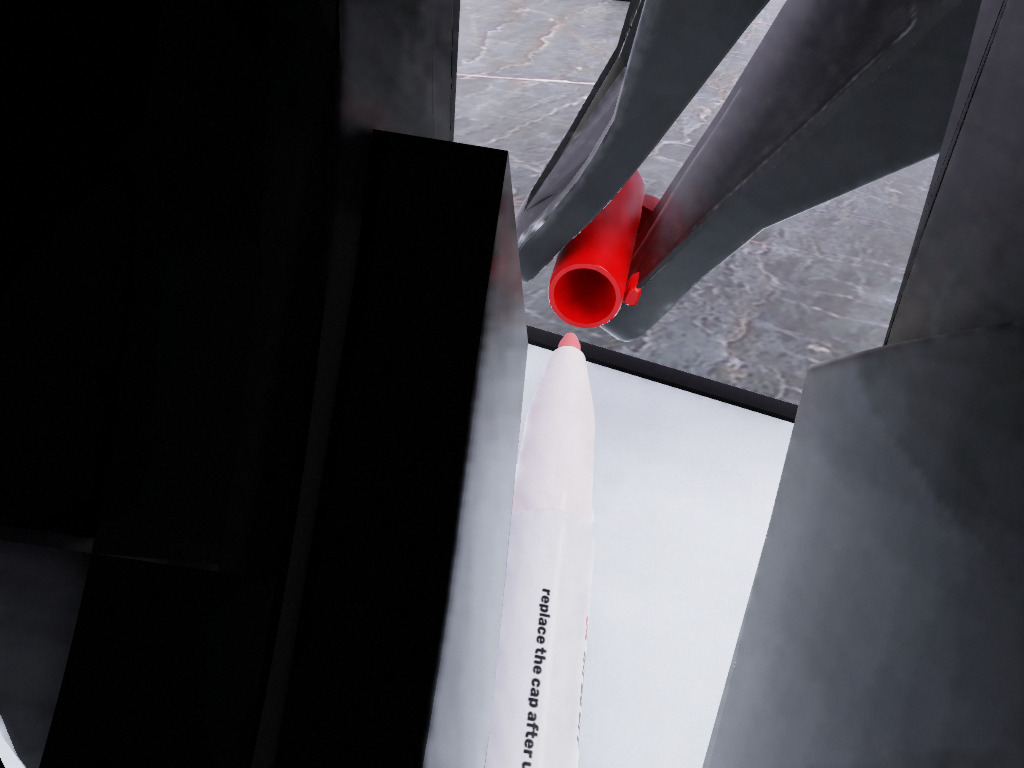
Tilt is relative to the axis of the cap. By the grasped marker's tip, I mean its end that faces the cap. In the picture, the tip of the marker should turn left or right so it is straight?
right

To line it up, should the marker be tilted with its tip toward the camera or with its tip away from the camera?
Tilt it 10.1° with its tip away from the camera.

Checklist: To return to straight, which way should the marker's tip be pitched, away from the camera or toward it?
The tip should be pitched 10.1° away from the camera.

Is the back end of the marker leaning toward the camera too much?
No

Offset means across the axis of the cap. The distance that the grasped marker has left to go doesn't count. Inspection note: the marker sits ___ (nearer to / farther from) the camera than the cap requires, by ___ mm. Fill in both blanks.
Nearer to, 1.7 mm
